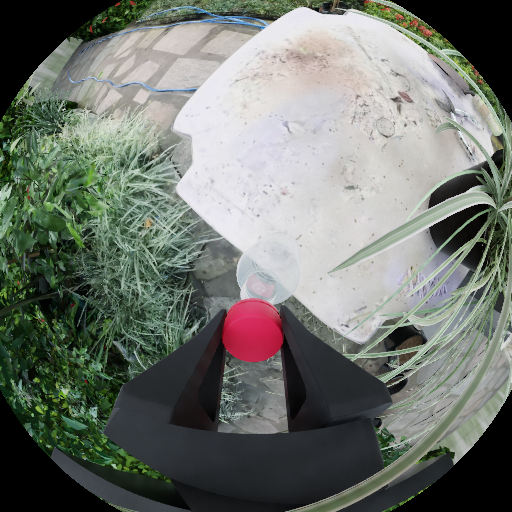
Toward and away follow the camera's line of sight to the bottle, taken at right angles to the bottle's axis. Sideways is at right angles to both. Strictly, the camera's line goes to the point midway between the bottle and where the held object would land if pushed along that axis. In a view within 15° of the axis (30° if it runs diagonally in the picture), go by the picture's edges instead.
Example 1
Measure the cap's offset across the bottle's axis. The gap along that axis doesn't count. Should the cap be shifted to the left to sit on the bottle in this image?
Yes

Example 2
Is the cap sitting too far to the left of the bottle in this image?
No

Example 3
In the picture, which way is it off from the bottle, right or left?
right

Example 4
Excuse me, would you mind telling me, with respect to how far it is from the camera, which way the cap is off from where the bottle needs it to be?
Too far from the camera

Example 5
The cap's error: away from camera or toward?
Away from the camera.

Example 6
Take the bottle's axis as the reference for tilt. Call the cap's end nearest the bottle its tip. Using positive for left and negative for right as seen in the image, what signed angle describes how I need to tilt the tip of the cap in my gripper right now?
-10°

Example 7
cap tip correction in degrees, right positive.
10

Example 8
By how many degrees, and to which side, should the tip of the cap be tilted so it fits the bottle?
10° to the right
